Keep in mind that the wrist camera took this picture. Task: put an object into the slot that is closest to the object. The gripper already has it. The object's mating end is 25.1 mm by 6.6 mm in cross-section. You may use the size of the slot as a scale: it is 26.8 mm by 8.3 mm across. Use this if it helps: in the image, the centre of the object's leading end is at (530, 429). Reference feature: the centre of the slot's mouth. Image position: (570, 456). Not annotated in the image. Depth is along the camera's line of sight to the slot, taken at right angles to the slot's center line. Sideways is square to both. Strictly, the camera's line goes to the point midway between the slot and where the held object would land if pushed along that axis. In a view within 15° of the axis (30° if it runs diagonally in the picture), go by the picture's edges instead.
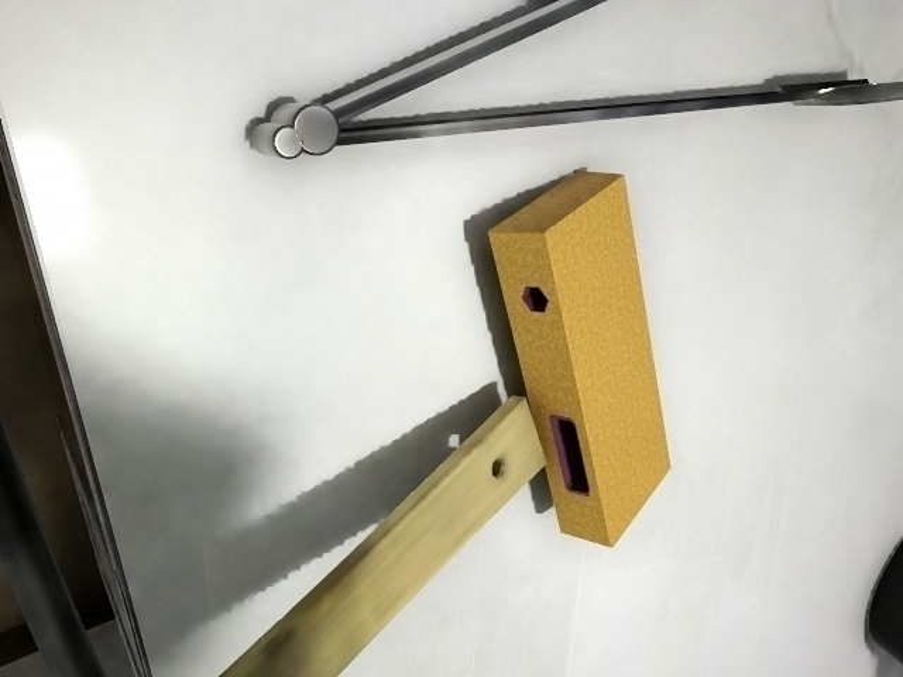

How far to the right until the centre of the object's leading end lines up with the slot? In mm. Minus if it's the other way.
14.2

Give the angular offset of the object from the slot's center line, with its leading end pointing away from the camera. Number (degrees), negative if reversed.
-1.2

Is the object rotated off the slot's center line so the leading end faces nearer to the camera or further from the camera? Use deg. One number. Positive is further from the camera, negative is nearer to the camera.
-1.2

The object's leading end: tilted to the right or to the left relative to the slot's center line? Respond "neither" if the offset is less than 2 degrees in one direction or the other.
neither

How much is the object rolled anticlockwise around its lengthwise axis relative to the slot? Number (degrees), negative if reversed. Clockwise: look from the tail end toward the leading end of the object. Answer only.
2.7

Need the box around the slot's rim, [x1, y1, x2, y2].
[550, 417, 589, 494]

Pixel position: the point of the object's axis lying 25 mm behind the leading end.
(482, 477)

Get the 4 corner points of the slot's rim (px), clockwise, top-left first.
(550, 417), (574, 421), (589, 494), (566, 488)

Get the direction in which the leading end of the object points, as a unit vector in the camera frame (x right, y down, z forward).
[0.62, -0.48, 0.62]

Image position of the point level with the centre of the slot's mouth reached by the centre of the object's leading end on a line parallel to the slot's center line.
(534, 425)

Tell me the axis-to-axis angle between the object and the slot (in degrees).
1.2
